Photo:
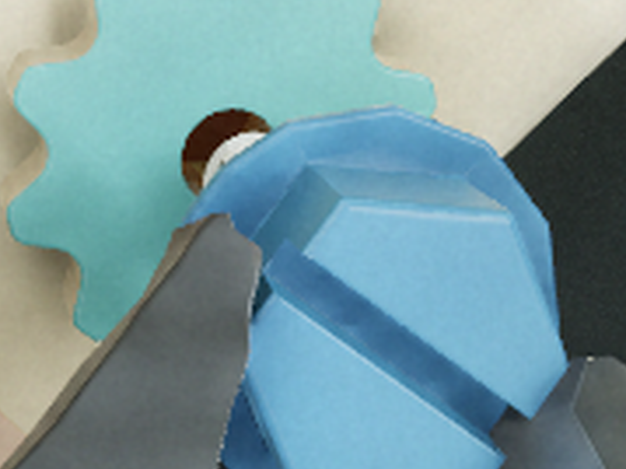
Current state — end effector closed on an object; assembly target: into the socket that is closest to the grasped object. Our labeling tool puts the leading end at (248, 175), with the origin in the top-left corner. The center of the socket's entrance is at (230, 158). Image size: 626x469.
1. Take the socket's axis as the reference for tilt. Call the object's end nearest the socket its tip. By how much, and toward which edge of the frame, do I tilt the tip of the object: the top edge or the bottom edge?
4° toward the top edge
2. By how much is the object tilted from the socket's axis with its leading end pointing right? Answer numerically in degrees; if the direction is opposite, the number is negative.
+3
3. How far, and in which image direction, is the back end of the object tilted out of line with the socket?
3° to the left
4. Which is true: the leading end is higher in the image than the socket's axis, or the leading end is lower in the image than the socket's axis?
lower
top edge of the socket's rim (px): (230, 109)
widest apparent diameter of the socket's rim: 102 px
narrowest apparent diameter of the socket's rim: 94 px
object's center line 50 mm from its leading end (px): (374, 315)
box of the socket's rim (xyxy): [181, 109, 279, 207]
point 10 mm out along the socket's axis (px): (252, 183)
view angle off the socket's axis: 21°
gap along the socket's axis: 3 mm
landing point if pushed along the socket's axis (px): (241, 167)
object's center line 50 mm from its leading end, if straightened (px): (400, 350)
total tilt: 4°
